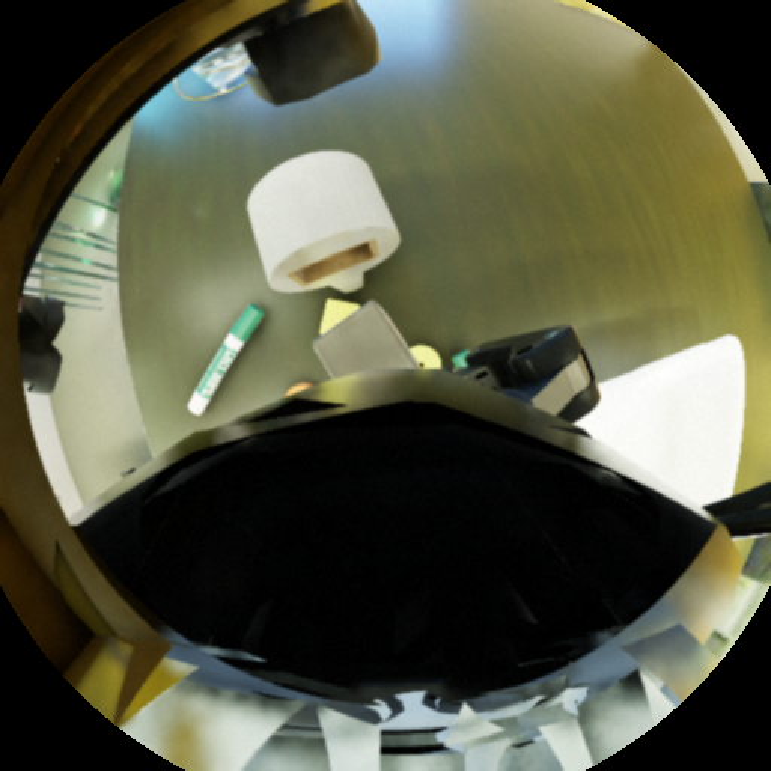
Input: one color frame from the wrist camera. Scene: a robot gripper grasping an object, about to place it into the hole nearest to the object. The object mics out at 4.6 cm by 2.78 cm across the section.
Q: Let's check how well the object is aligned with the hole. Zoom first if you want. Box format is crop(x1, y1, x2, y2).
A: crop(250, 190, 450, 390)
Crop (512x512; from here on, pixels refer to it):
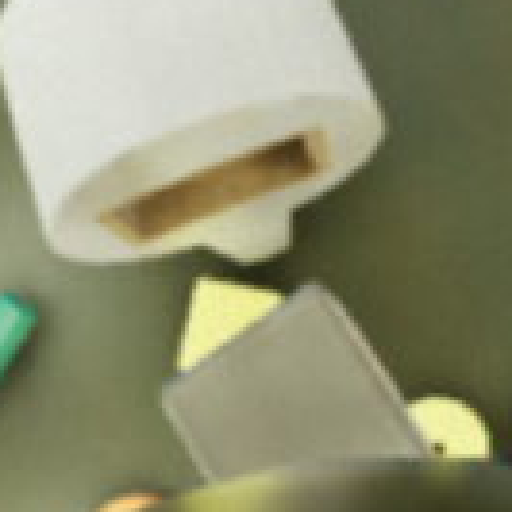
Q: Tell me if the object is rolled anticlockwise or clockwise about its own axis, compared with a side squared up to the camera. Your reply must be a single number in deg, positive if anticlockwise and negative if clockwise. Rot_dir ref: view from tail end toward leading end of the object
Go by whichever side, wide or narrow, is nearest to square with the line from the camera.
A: 10
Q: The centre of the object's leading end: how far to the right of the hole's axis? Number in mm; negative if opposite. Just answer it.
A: -5.4
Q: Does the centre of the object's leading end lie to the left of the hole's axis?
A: yes
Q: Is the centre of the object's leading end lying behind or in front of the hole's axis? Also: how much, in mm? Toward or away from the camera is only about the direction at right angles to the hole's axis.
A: Unclear from this view: probably between 8.0 mm behind and 20.0 mm behind. A closer look or another angle would help.
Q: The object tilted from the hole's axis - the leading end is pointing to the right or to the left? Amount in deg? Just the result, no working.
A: left, 12°
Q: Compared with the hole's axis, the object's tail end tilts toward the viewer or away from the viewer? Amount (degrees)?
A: toward, 9°
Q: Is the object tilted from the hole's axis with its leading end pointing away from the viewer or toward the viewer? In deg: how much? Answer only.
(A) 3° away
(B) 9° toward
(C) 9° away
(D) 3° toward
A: C
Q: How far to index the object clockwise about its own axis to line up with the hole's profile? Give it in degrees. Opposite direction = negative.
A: 6
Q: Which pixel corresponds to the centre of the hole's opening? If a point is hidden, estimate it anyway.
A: [218, 189]
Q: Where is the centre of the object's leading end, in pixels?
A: [250, 343]
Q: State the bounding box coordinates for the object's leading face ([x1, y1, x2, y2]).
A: [154, 277, 338, 399]
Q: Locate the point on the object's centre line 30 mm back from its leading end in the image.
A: [314, 445]
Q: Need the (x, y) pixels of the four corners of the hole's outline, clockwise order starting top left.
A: [108, 213], [307, 133], [317, 172], [145, 240]
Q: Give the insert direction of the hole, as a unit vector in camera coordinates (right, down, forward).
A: [-0.34, -0.94, -0.10]
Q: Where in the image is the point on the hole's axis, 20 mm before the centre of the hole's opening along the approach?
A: [246, 265]
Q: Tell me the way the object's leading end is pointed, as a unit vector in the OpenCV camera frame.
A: [-0.53, -0.85, 0.06]
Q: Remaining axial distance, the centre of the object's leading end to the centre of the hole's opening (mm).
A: 36.1 mm
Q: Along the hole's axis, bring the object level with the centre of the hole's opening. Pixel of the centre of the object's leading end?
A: [203, 212]
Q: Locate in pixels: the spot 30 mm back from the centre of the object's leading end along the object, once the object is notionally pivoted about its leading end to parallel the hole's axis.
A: [292, 458]
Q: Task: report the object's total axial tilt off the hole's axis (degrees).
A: 15°
